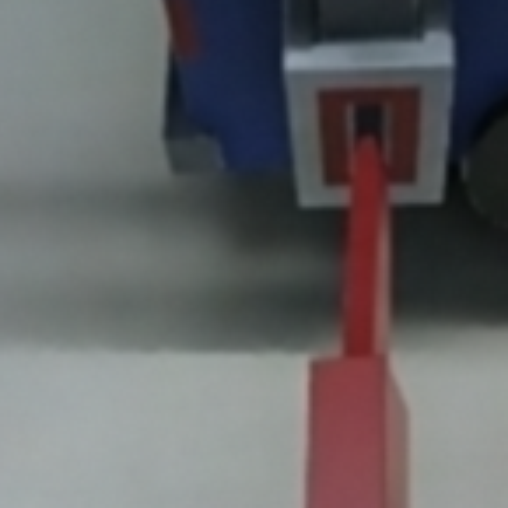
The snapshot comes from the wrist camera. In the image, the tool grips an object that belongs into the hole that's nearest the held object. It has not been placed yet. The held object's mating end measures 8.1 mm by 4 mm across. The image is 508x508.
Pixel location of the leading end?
(371, 148)

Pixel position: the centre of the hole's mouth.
(369, 138)

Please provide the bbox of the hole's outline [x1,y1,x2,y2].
[351, 106, 388, 168]

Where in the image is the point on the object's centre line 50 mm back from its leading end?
(368, 497)

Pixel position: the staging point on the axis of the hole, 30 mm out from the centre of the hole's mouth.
(372, 325)

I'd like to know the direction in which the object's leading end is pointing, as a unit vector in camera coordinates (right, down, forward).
[0.02, -0.95, 0.32]

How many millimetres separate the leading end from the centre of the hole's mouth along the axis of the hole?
4 mm

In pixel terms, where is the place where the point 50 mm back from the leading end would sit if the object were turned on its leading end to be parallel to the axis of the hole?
(377, 487)

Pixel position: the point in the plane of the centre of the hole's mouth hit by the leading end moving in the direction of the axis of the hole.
(370, 126)

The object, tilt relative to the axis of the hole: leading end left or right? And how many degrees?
right, 1.3 degrees

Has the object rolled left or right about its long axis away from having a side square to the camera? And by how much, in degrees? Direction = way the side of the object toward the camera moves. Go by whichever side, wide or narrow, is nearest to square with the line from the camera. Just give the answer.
left, 10.9 degrees

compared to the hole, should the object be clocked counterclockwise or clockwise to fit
clockwise

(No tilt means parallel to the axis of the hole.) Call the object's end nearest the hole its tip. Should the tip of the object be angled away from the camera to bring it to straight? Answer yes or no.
yes

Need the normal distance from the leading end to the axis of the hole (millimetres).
3 mm
